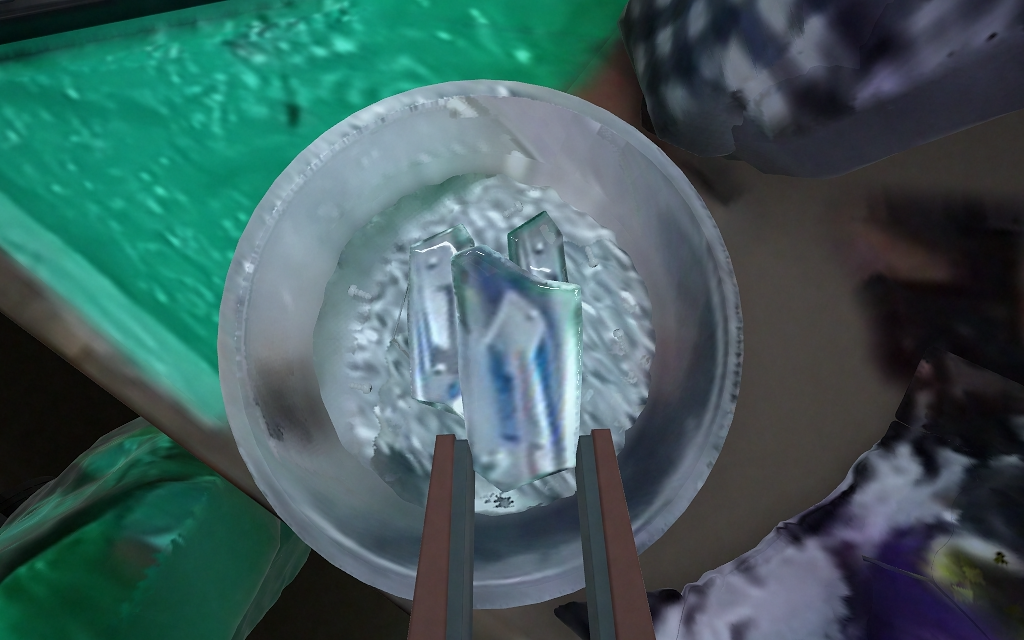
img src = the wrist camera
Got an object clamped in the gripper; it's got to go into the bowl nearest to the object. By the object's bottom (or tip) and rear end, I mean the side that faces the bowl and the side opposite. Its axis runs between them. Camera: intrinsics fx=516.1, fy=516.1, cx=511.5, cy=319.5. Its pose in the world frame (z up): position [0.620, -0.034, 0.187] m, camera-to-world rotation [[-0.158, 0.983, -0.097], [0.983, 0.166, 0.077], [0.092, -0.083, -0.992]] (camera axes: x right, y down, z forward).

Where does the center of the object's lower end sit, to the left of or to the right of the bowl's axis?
right

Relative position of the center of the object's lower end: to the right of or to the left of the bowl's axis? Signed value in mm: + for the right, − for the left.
6.0

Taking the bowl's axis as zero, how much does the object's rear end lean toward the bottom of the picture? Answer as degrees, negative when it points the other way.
16

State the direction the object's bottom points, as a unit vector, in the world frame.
[-0.29, 0.03, -0.96]

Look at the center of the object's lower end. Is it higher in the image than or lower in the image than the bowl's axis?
lower

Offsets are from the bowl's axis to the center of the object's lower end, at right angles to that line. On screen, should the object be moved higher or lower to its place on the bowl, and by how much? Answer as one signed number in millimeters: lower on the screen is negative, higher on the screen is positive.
+15.2 mm

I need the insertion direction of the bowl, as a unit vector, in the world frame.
[0.00, 0.00, -1.00]

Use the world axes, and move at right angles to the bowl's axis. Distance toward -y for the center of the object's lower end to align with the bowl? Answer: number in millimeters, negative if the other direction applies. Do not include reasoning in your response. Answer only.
8.4

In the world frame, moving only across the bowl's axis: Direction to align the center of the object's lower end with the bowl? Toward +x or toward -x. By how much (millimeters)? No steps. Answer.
-x, 14.0 mm
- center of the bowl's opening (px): x=492, y=332
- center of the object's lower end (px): x=519, y=390
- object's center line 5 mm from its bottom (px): x=520, y=397
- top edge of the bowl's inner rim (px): x=493, y=94
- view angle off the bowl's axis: 5 deg
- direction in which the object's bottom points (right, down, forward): [-0.01, -0.20, 0.98]
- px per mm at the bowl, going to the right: 3.6
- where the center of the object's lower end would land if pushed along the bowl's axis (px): x=514, y=388
